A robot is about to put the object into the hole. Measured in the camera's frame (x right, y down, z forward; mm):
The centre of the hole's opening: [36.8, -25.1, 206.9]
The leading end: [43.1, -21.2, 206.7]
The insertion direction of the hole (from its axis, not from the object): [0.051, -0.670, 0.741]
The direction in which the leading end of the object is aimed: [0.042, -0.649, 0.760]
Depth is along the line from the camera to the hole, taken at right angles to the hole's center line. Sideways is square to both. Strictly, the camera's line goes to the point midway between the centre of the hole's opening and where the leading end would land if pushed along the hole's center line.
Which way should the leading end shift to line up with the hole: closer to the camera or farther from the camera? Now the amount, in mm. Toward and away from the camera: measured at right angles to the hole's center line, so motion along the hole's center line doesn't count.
4.3 mm closer

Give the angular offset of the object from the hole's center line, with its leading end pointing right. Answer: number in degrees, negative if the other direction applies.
-0.9

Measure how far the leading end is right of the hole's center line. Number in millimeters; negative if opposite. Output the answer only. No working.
+5.6

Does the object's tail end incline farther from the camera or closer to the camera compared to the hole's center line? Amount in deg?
1.4 degrees closer
